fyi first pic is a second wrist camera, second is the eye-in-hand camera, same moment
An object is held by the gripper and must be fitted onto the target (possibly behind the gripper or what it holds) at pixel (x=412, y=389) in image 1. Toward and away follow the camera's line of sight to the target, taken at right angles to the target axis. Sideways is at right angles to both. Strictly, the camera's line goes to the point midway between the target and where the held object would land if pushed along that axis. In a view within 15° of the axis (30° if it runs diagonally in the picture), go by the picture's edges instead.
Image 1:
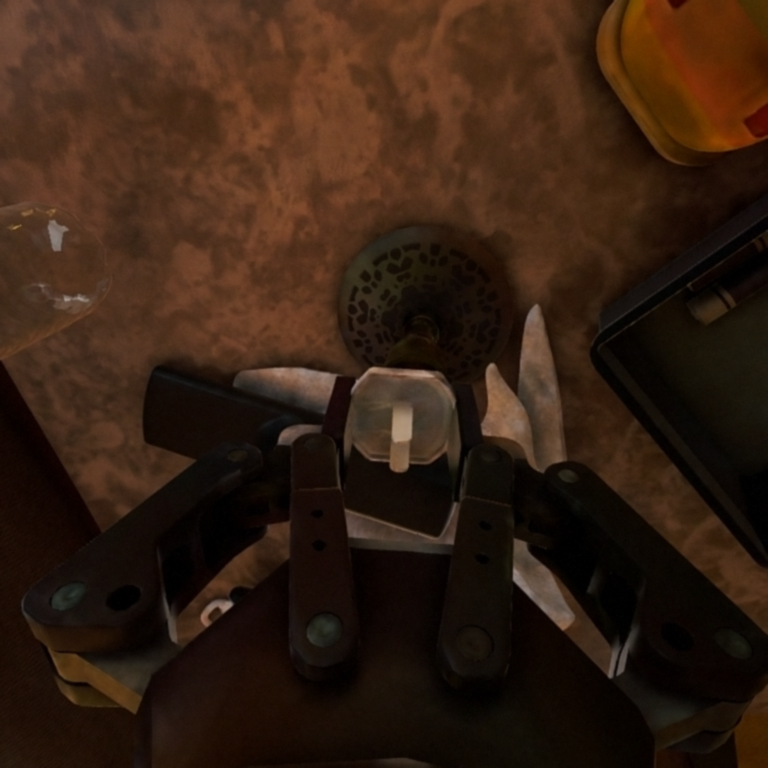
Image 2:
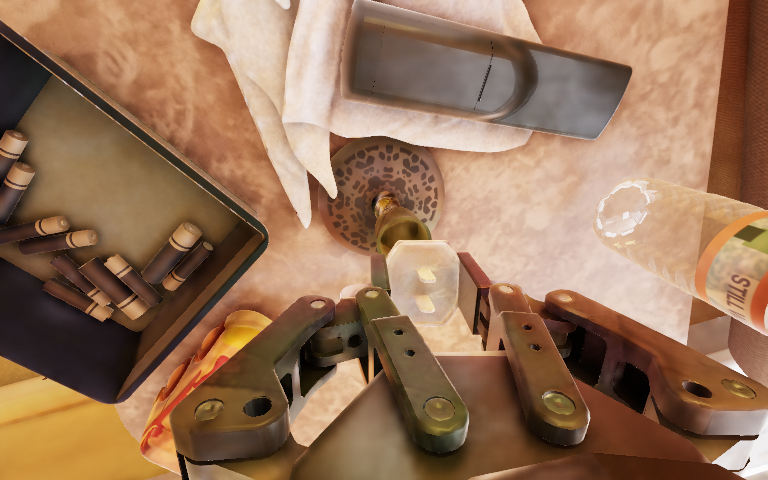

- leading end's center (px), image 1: (402,415)
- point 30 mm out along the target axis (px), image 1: (406,430)
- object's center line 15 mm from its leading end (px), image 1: (400,447)
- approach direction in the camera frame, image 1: [0.12, -0.45, 0.88]
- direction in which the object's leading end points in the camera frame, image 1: [0.06, -0.63, 0.77]
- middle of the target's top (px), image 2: (404,243)
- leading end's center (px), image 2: (420,282)
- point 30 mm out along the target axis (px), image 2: (417,269)
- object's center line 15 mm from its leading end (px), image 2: (427,293)
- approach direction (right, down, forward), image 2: [-0.14, -0.37, 0.92]
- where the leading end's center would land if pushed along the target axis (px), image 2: (407,254)
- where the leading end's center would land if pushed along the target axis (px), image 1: (409,374)
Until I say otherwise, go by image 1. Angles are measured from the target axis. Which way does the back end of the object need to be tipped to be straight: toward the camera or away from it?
The back end needs to be tipped toward the camera.
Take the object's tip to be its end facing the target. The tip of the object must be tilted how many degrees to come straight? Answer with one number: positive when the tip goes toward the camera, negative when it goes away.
-12°
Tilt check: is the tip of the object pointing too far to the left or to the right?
left
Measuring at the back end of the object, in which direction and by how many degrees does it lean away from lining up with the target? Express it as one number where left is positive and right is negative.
-5°
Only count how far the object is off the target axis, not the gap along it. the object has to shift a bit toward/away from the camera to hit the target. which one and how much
away, 6 mm
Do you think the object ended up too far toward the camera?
Yes
